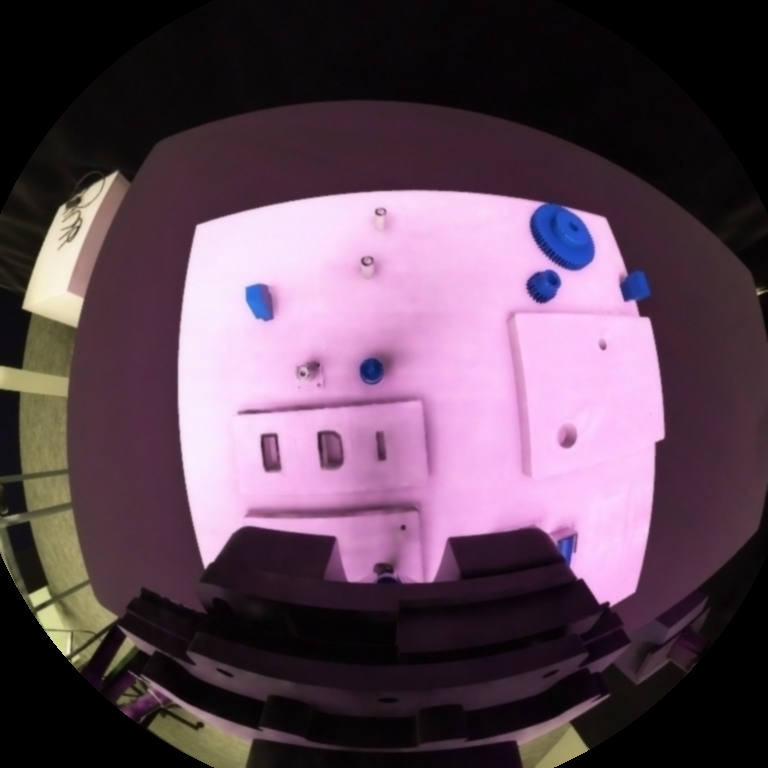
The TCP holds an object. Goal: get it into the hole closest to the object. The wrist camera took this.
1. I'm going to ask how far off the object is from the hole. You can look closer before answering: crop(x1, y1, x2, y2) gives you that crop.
crop(330, 540, 430, 640)
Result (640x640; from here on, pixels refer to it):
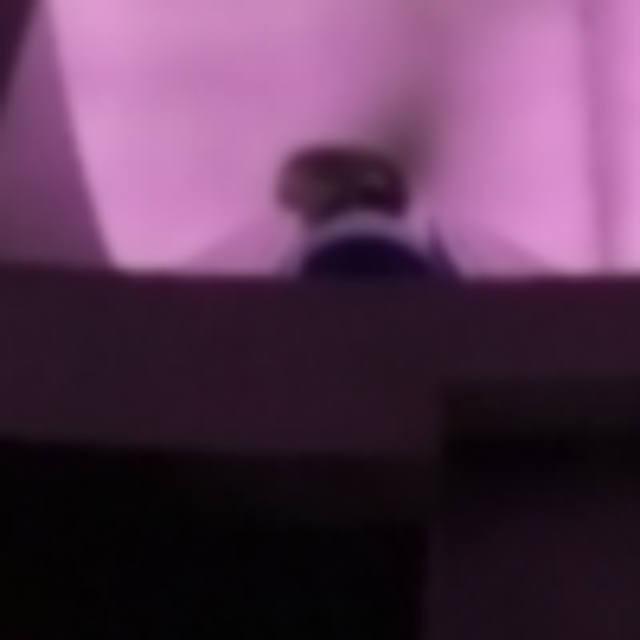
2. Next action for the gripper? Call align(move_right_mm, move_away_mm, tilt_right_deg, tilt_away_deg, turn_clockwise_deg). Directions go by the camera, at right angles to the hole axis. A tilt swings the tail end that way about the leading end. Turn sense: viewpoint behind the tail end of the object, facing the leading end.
align(-1.9, -0.3, 1, 17, 0)
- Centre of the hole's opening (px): (342, 198)
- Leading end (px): (363, 220)
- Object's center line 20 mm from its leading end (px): (364, 277)
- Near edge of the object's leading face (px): (361, 181)
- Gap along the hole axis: 4.2 mm
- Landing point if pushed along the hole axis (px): (362, 199)
